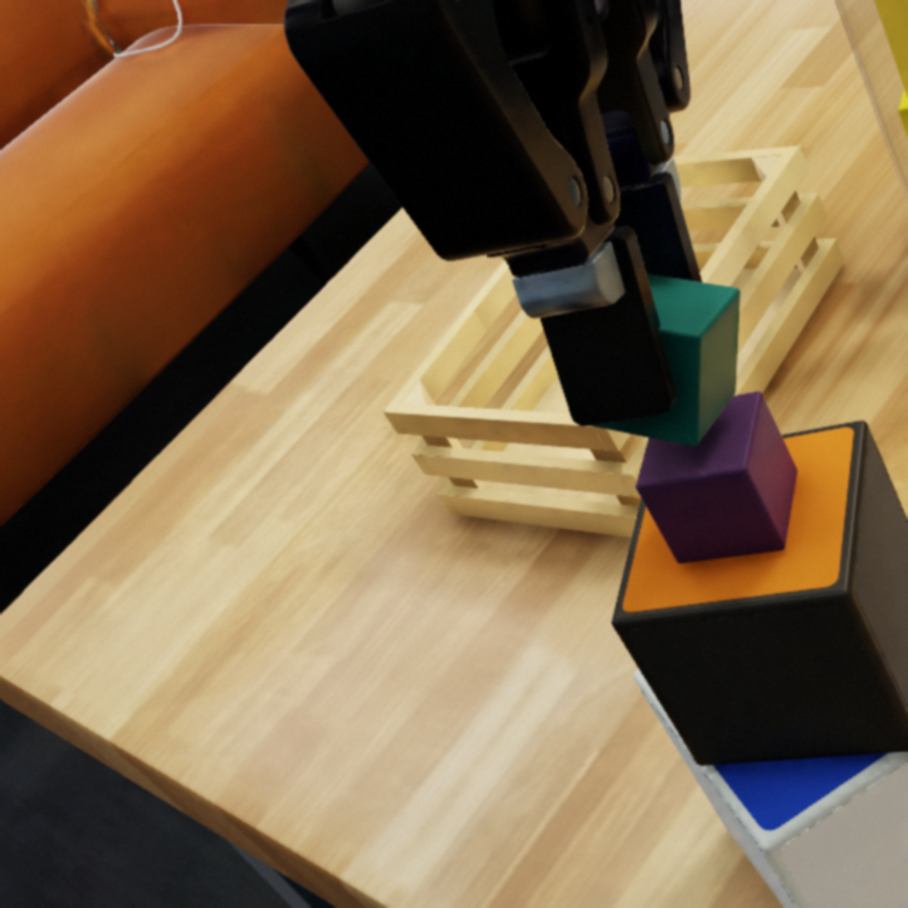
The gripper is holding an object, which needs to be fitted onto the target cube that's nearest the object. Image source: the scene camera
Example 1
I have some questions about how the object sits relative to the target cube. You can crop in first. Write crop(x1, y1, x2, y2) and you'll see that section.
crop(450, 210, 800, 560)
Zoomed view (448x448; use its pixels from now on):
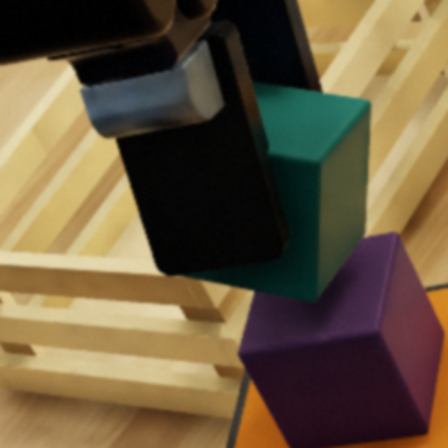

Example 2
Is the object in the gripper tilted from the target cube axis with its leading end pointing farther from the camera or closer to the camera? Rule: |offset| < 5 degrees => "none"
none

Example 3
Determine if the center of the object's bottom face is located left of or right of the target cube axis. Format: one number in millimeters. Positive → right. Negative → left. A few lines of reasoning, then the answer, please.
Leading end at (269, 255), target cube at (317, 290)
Gap along the axis ≈ 10.5 mm
Pushed straight on, it lands at (292, 301)
Its miss has a component of 26.5 px left
Scale that way ≈ 6.0 px/mm
Offset = 26.5 / 6.0 = 4.4 mm
Final answer: -4.4

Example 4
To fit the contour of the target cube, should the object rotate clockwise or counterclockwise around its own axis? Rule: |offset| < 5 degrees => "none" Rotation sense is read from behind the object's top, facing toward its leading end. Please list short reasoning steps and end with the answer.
Across its leading end, its midline runs from (198, 242) to (341, 270)
Matched to the target cube, that would run from (195, 247) to (344, 264)
So it's rolled about 8° clockwise
Final answer: counterclockwise

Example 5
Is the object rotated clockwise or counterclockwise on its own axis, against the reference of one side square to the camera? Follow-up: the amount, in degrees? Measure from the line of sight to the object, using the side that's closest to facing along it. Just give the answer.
21 degrees clockwise

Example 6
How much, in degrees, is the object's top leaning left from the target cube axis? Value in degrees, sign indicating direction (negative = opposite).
-24

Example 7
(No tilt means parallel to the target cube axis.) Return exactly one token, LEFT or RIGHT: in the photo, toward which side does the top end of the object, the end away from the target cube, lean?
RIGHT

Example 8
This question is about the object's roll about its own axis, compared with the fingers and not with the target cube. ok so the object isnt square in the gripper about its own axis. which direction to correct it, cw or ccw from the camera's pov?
ccw

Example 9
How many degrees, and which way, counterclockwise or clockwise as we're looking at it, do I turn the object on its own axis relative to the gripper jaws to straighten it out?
7 degrees counterclockwise

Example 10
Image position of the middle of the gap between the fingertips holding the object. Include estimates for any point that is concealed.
(244, 208)

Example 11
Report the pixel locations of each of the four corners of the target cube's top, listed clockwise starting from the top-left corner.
(261, 253), (399, 227), (378, 331), (233, 355)

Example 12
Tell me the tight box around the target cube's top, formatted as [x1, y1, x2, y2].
[233, 227, 399, 355]

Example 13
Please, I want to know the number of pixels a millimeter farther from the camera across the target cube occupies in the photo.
3.6

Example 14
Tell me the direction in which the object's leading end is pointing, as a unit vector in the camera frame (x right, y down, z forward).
[0.06, 0.86, 0.50]

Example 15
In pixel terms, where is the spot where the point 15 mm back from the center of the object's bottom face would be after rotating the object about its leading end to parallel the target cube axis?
(233, 188)
